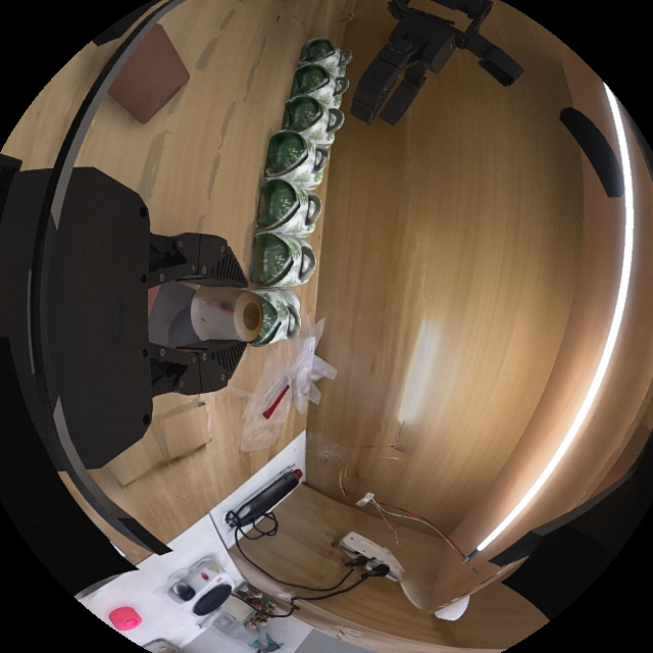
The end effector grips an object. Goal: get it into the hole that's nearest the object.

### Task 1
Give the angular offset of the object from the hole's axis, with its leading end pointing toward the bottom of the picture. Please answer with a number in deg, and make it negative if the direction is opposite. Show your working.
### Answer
Leading end at x=212, y=312
30 mm back along its center line: x=238, y=312
If it were straight, that would be at x=234, y=319
The difference has a component of 8.5 px toward the top of the picture
At about 1.27 px/mm, that's 8.5 / 1.27 = 6.7 mm
Its back end leans asin(6.7 / 30) = 13° that way, so its leading end points toward the bottom of the picture
So: 13

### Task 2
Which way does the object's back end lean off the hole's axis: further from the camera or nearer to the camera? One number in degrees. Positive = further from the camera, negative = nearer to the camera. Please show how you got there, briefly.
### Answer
Leading end at x=212, y=312
30 mm back along its center line: x=238, y=312
If it were straight, that would be at x=234, y=319
The difference has a component of 2.0 px further from the camera
At about 0.91 px/mm, that's 2.0 / 0.91 = 2.2 mm
Its back end leans asin(2.2 / 30) = 4° that way, so its leading end points nearer to the camera
So: 4

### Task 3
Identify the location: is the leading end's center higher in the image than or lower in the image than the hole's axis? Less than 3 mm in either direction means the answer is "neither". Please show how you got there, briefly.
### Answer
Leading end at x=212, y=312, hole at x=193, y=334
Gap along the axis ≈ 21.4 mm
Pushed straight in, it lands at x=199, y=308
Its miss has a component of 26.8 px toward the top of the picture
Scale that way ≈ 1.09 px/mm
Offset = 26.8 / 1.09 = 24.6 mm
So: Higher
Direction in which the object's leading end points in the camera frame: [-0.94, -0.03, 0.33]
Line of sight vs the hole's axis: 36°
